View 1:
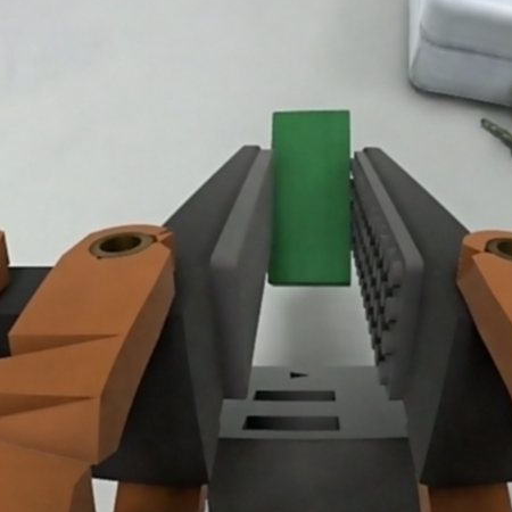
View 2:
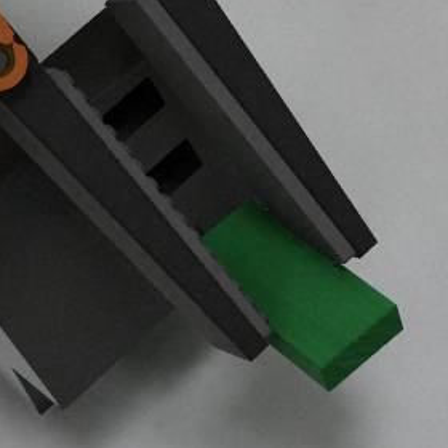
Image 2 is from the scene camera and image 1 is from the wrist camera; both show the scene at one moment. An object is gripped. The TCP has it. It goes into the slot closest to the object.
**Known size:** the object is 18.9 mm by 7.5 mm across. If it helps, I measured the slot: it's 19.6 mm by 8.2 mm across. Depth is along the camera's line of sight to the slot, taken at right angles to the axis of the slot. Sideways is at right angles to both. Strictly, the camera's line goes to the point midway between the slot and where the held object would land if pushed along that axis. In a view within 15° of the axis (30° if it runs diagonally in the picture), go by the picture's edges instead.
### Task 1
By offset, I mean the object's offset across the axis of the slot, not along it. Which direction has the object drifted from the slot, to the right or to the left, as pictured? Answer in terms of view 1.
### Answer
It has drifted to the right.

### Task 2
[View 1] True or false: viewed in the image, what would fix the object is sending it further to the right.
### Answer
False

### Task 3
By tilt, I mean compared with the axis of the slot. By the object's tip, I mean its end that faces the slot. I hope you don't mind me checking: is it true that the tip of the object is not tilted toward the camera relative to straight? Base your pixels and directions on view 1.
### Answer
No
